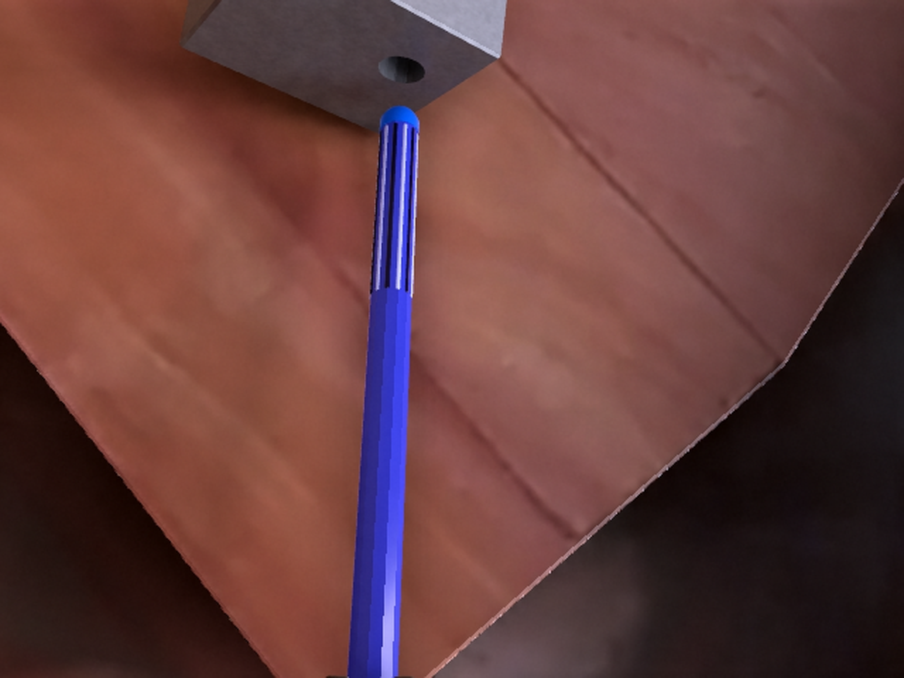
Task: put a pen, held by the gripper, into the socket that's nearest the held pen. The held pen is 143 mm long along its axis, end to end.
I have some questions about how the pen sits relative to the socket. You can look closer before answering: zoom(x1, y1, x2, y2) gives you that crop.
zoom(210, 0, 530, 320)
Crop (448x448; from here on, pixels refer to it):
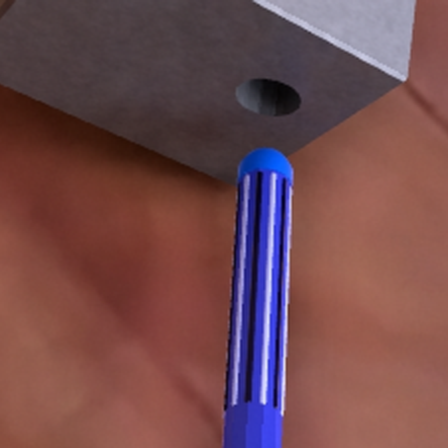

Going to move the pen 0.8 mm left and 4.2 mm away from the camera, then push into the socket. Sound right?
No. That move goes the wrong way. Tilt the pen's rear end 4° left and 12° away from the camera, pivoting on its leading end. Shift the pen 0.8 mm left and 4.2 mm towards the camera. Then slide it straight in.
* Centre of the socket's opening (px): (268, 97)
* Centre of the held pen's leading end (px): (265, 161)
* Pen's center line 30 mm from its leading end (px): (255, 364)
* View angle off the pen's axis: 49°
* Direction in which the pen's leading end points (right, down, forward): [0.01, -0.89, 0.46]
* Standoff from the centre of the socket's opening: 6.4 mm
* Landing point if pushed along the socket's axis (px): (272, 116)
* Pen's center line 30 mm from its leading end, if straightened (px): (234, 385)
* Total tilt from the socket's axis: 13°
